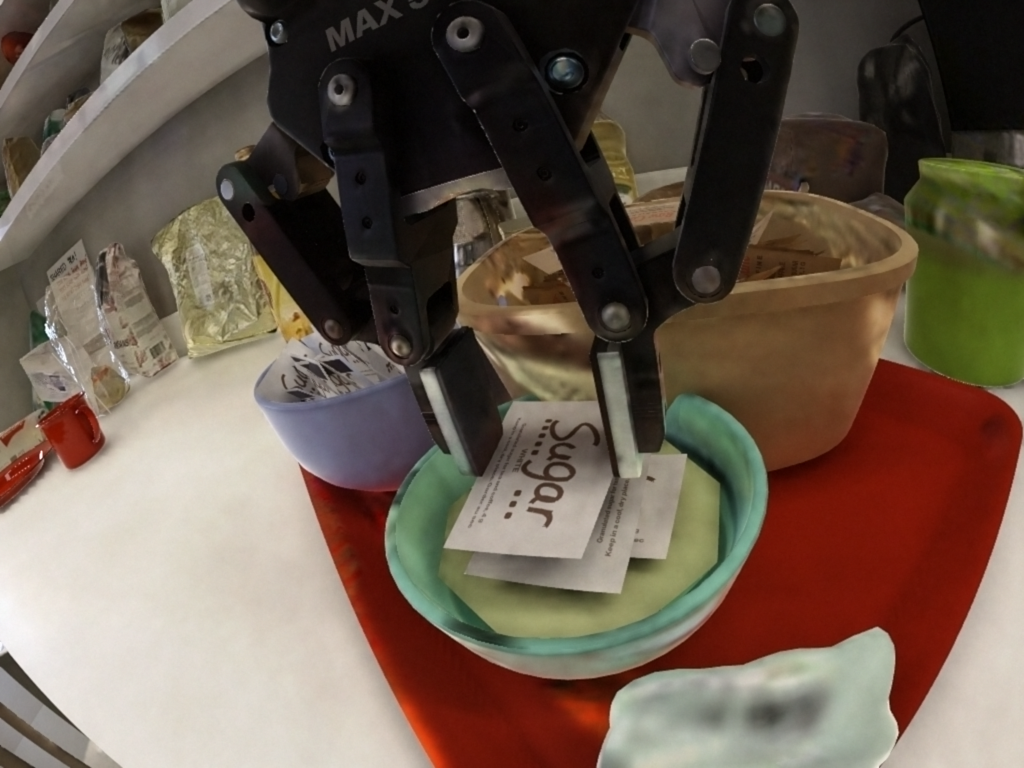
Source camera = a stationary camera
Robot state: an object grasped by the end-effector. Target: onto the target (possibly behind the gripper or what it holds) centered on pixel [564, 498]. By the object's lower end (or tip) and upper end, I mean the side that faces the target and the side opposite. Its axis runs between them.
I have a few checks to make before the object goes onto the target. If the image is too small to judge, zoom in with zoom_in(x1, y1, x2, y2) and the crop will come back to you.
zoom_in(350, 310, 670, 630)
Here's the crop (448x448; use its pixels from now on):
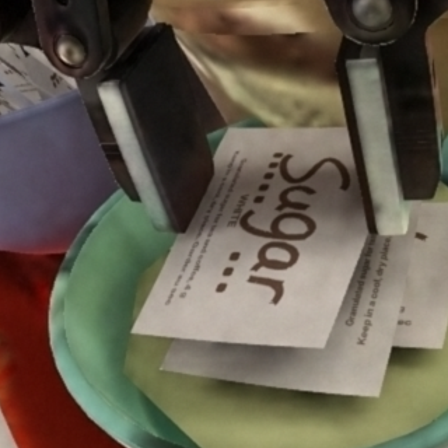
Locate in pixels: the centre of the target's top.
[300, 263]
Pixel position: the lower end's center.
[277, 217]
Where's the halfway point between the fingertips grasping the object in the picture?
[290, 204]
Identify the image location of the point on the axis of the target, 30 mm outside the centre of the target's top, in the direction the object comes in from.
[268, 137]
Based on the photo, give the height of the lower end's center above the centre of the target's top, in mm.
11.4
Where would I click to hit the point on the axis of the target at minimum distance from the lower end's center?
[289, 219]
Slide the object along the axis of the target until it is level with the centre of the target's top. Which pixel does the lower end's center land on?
[289, 261]
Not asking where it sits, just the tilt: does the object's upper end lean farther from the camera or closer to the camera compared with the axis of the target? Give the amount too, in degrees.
0 deg
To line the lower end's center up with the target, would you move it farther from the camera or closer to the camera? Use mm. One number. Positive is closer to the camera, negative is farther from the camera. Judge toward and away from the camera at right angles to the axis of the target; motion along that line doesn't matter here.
1.5
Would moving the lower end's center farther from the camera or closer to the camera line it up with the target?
closer
